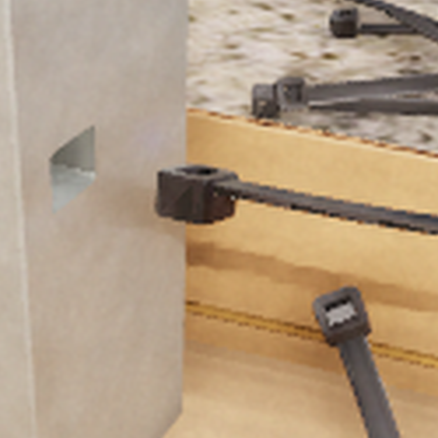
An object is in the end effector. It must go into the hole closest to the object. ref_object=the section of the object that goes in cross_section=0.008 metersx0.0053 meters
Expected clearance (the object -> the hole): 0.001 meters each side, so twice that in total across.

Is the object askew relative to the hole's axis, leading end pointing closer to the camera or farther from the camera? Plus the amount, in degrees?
Farther, 4°
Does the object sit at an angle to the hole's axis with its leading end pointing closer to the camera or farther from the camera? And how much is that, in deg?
Farther, 4°
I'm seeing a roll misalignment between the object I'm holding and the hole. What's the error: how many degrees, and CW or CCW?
14° CW
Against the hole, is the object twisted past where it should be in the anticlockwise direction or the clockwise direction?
clockwise
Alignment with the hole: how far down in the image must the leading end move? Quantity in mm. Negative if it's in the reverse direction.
0.3
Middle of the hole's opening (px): (73, 168)
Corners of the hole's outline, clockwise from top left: (49, 155), (94, 122), (96, 180), (52, 215)
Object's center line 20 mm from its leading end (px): (334, 209)
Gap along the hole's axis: 11.3 mm
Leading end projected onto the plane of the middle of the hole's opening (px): (75, 166)
